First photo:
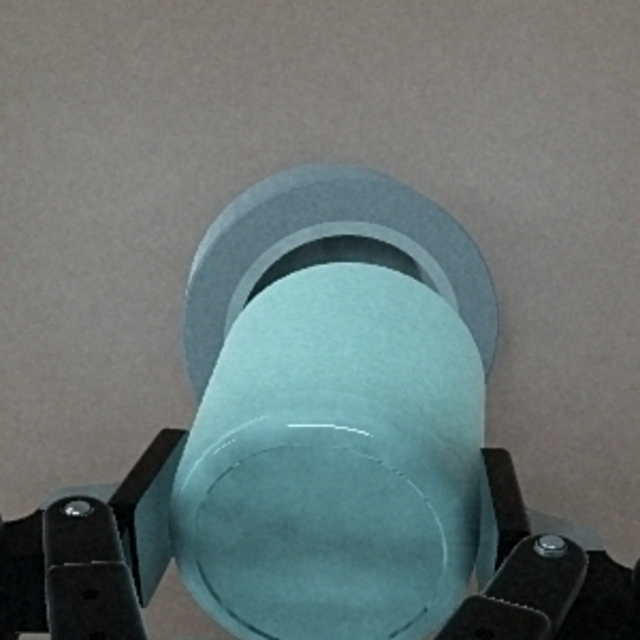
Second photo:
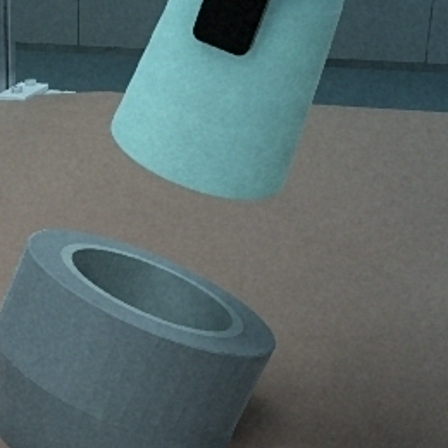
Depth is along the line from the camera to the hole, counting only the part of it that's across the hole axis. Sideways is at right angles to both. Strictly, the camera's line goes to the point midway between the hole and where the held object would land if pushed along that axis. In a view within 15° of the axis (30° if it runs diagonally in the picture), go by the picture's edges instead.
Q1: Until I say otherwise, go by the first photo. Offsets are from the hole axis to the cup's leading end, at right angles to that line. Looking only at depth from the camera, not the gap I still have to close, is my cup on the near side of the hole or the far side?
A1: It's on the near side.

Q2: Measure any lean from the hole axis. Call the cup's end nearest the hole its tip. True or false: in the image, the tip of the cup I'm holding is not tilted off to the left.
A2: True

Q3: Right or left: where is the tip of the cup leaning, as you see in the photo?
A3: right

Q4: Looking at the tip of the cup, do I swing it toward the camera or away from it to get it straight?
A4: Toward

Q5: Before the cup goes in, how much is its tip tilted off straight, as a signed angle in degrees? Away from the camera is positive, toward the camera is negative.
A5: +5.4°

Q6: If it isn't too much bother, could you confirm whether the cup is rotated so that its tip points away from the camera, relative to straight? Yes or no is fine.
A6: Yes

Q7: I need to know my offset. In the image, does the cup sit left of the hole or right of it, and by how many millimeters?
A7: Left of it, 5.0 mm

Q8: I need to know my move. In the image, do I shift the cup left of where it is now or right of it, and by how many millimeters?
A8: Right of it, 5.0 mm
